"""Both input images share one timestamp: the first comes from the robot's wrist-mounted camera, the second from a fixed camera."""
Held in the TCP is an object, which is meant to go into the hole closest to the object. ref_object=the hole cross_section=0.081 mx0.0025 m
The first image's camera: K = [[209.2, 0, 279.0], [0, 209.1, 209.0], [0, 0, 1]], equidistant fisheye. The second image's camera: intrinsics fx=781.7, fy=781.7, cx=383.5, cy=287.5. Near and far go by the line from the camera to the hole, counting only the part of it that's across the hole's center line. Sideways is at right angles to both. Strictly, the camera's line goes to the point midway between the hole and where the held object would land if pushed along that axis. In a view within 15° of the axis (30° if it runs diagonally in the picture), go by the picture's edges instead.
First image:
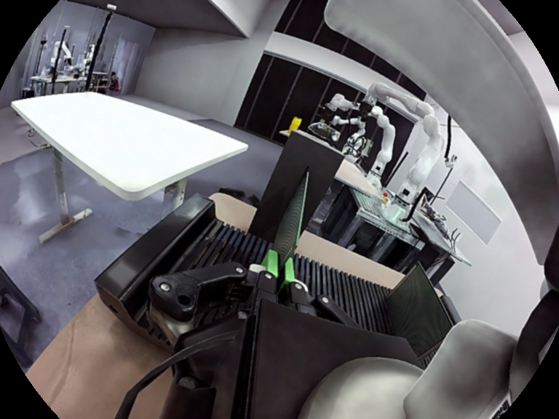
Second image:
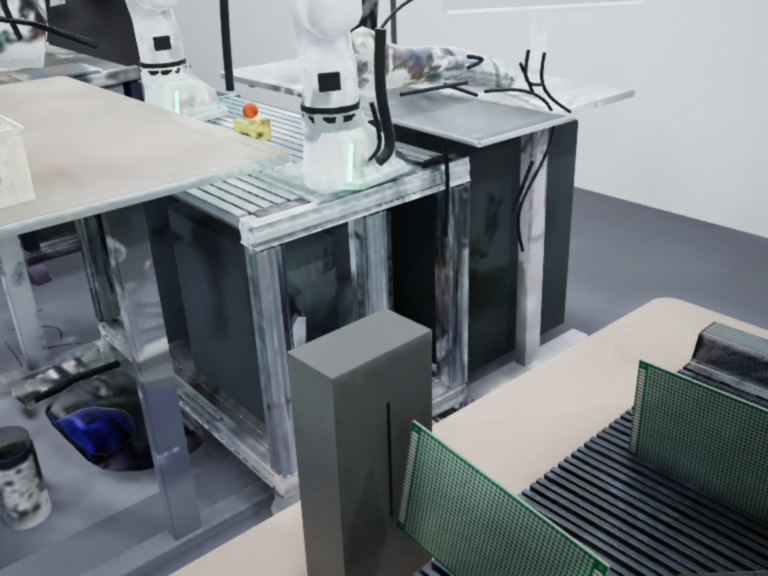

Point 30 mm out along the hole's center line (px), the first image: [292, 203]
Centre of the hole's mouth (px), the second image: [390, 463]
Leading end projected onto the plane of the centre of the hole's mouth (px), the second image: [390, 465]
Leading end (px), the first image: [293, 198]
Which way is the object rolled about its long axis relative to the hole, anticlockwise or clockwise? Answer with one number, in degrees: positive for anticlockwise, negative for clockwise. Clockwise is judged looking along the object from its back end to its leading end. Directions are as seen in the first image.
-1
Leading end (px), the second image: [404, 475]
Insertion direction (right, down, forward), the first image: [0.14, -0.41, 0.90]
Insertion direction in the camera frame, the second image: [-0.68, -0.30, 0.67]
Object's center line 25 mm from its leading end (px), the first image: [290, 209]
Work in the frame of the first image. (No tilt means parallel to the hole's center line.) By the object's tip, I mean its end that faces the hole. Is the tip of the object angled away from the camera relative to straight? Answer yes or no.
no
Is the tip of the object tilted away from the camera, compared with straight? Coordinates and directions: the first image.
No
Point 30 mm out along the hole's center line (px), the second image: [428, 488]
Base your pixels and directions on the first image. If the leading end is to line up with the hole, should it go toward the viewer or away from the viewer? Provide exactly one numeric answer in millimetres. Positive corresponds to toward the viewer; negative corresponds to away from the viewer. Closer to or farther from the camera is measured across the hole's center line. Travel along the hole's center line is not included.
+1.9
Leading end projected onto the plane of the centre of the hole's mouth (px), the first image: [294, 195]
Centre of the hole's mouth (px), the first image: [294, 194]
